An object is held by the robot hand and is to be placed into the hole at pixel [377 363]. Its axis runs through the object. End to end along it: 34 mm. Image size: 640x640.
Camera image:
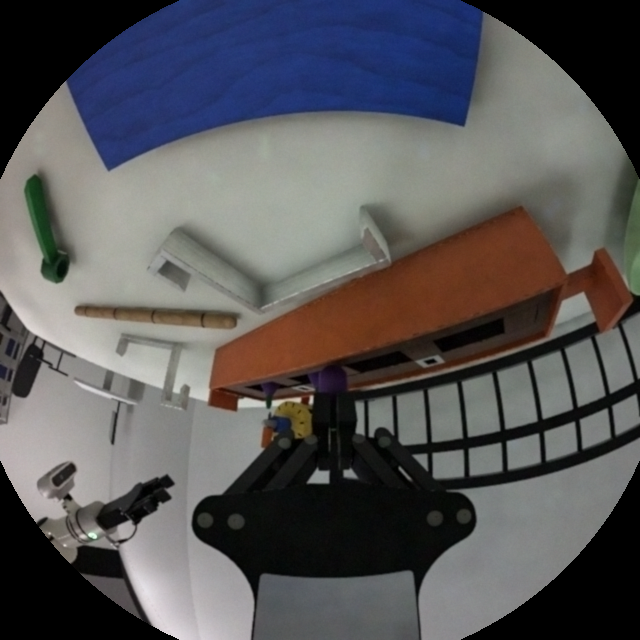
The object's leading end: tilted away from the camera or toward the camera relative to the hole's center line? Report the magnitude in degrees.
Away, 12 degrees
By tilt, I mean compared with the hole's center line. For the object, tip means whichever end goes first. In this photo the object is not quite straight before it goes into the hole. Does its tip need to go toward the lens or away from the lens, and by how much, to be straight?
Toward the lens, 12°
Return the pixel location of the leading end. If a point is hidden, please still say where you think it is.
(332,369)
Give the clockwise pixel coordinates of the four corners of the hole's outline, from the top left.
(339,365), (398,350), (414,361), (360,374)
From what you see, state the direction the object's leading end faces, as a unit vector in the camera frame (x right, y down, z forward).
[0.02, -0.76, 0.65]
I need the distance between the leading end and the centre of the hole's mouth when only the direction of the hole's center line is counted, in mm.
3.5 mm
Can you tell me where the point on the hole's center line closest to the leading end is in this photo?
(377,369)
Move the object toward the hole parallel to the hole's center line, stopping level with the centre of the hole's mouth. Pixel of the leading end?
(332,363)
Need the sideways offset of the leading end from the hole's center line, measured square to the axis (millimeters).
25.3 mm
